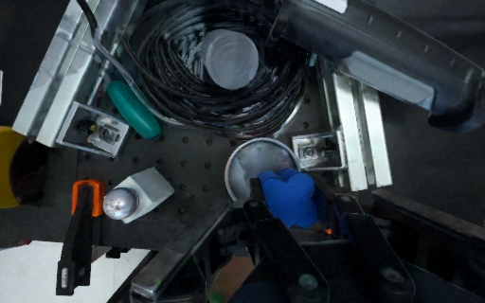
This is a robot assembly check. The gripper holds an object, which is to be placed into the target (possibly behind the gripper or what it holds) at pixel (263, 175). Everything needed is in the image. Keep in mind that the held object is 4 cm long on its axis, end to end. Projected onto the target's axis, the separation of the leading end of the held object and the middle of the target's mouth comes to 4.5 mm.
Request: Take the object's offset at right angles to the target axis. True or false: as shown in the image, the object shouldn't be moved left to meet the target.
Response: False
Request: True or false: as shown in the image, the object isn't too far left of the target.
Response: True
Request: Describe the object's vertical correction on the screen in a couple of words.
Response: Move it up
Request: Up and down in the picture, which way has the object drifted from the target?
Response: Down
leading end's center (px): [279, 191]
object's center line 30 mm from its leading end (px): [286, 199]
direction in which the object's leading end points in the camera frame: [-0.02, -0.01, 1.00]
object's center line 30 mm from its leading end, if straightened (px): [286, 199]
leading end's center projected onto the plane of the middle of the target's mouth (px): [278, 190]
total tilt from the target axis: 1 degree
